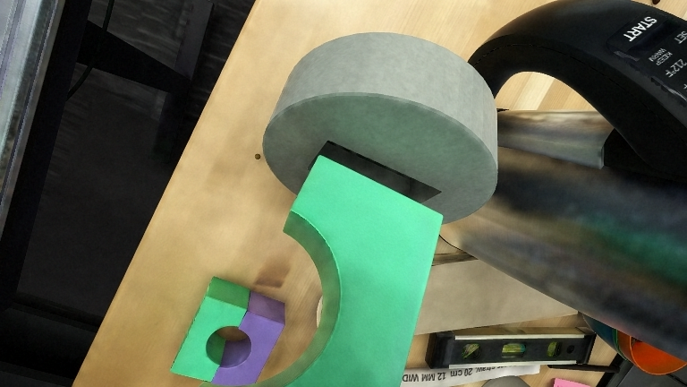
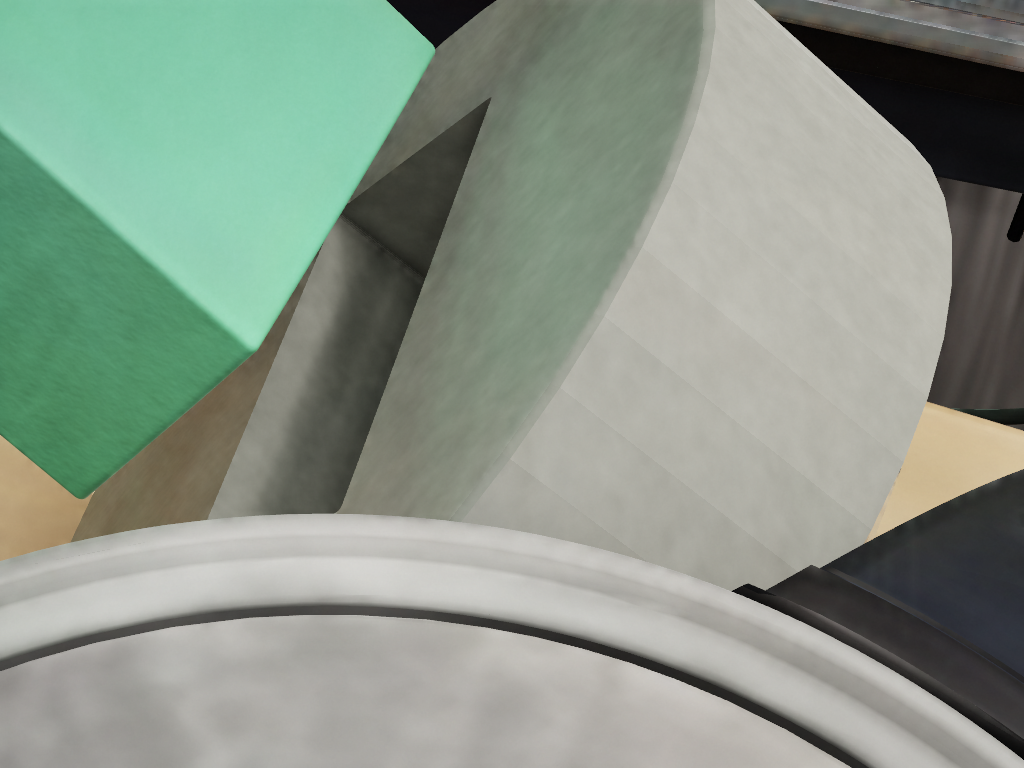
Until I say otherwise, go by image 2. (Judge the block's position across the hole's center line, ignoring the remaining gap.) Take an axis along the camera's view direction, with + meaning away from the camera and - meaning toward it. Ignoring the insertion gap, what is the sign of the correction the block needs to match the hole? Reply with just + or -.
+

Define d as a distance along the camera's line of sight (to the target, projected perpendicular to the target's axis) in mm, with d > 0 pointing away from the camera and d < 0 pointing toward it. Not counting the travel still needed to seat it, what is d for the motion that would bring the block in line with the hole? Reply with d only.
3.0

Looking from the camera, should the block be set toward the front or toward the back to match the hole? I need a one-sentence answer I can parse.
It should be set toward the back.

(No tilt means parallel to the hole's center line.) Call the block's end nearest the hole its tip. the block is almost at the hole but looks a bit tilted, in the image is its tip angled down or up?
its tip is angled down.

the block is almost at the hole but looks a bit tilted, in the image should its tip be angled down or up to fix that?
its tip should be angled up.

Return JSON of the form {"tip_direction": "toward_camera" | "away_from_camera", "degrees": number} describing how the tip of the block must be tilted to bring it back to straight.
{"tip_direction": "away_from_camera", "degrees": 7}

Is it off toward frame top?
Yes
